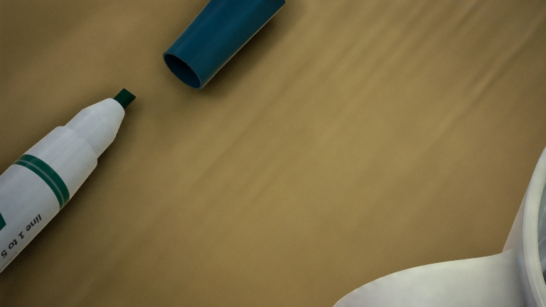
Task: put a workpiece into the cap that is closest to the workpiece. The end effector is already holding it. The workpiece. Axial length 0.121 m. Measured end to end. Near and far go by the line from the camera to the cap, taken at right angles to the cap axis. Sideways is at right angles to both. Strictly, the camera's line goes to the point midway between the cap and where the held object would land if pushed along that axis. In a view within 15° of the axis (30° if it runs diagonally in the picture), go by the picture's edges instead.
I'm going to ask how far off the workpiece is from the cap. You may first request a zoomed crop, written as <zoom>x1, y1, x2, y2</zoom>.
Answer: <zoom>50, 0, 240, 190</zoom>
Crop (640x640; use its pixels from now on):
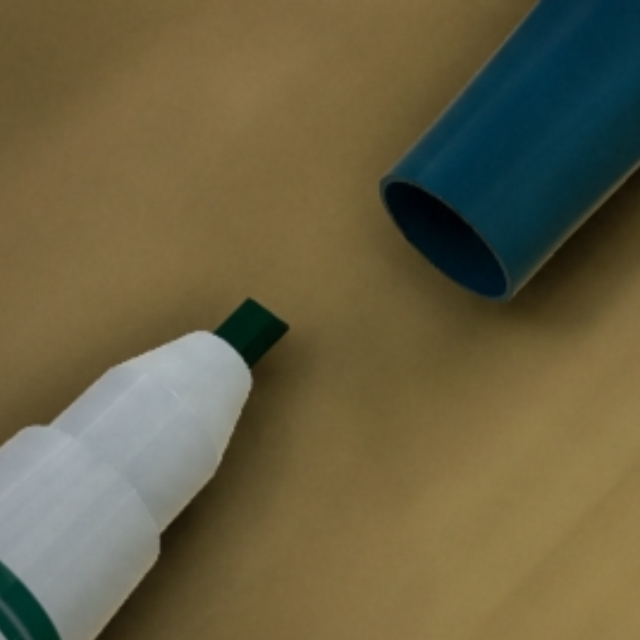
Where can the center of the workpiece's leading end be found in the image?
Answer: (279, 307)
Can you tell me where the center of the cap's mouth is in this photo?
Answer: (445, 239)
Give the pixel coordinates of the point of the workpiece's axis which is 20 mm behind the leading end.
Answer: (124, 465)
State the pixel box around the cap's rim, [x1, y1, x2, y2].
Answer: [385, 181, 505, 296]
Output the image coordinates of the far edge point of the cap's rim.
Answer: (427, 258)
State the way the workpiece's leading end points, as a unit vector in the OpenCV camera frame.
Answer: [0.60, -0.65, 0.47]
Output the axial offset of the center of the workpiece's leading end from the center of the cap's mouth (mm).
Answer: 11.5
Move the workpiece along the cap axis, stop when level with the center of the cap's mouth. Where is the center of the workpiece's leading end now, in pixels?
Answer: (369, 211)
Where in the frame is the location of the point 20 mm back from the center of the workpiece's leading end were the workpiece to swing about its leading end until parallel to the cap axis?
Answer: (119, 479)
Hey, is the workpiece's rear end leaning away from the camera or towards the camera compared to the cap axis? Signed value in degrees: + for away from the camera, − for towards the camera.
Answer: -9.0
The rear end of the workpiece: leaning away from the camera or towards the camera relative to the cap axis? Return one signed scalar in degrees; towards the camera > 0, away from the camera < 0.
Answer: 9.0
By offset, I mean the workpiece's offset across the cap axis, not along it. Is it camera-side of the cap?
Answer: No.
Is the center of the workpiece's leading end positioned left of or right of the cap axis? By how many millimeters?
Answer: 6.1 mm left
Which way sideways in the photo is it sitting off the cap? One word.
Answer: left
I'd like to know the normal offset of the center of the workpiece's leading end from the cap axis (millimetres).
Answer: 10.0
